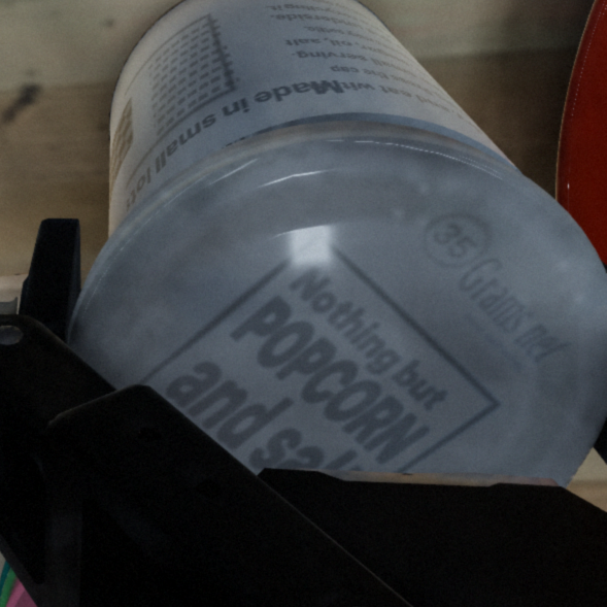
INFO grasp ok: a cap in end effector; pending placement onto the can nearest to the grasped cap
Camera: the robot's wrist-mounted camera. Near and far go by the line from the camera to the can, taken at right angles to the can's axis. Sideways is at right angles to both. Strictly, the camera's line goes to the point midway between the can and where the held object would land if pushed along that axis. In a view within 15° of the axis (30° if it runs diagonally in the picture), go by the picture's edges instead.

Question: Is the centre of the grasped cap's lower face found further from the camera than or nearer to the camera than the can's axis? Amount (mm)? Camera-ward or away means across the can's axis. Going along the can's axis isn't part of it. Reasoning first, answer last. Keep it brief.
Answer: Leading end at (325, 359), can at (335, 327)
Gap along the axis ≈ 11.3 mm
Pushed straight on, it lands at (311, 316)
Its miss has a component of 16.2 px nearer to the camera
Scale that way ≈ 5.21 px/mm
Offset = 16.2 / 5.21 = 3.1 mm
Answer: 3.1 mm nearer
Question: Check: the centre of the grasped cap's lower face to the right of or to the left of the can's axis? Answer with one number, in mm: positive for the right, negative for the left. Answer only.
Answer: -3.1
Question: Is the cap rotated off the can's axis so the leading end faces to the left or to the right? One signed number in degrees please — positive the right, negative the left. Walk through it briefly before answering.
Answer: Leading end at (325, 359)
10 mm back along its center line: (340, 403)
If it were straight, that would be at (339, 404)
The difference has a component of 1.1 px to the right
At about 7.29 px/mm, that's 1.1 / 7.29 = 0.2 mm
Its rear end leans asin(0.2 / 10) = 1° that way, so its leading end points to the left
Answer: -1
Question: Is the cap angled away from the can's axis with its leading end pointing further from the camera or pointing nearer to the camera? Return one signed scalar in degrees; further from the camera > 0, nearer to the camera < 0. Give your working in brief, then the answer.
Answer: If it were straight, the cap would be seen about 38° from end-on
It's seen about 37° from end-on
Its rear end leans 38 - 37 = 1° nearer to the camera, so its leading end points further from the camera
Answer: 1
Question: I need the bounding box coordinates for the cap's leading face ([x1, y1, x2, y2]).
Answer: [68, 118, 592, 555]
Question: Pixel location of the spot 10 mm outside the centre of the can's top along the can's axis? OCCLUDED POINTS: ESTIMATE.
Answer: (348, 365)
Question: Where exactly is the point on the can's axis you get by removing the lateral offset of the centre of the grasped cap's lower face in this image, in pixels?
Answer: (350, 370)
